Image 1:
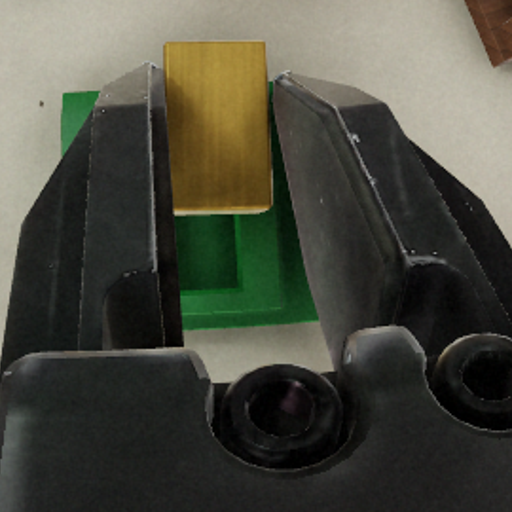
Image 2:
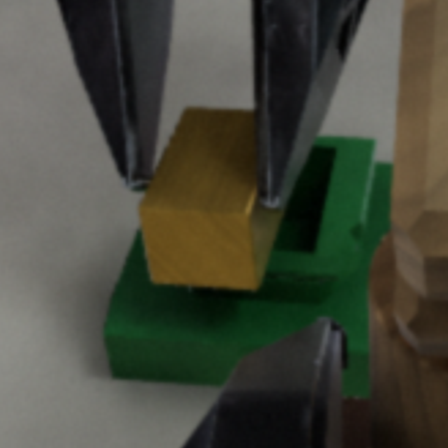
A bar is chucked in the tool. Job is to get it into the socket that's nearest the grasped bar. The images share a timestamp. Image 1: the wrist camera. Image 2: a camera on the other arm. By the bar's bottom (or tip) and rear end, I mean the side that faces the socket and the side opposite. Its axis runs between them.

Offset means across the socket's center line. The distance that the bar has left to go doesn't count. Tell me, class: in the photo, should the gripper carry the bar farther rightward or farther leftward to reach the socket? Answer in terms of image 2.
It should carry it farther rightward.
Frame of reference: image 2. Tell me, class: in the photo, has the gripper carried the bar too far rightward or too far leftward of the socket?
It has carried it too far leftward.
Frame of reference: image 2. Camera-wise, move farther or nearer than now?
Farther
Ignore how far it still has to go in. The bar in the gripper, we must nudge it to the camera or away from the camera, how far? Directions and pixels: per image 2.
Away from the camera, 11 mm.
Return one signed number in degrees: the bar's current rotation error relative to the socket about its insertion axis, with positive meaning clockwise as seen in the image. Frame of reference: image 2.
2
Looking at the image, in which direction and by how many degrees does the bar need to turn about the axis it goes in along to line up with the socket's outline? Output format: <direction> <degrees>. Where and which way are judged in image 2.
counterclockwise 2
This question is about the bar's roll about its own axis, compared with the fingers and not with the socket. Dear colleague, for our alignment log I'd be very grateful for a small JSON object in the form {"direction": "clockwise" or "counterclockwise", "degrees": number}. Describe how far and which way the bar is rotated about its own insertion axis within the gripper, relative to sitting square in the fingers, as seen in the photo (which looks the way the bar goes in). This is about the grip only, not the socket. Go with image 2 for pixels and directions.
{"direction": "clockwise", "degrees": 3}
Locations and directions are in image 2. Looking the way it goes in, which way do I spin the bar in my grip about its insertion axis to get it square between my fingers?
Counterclockwise
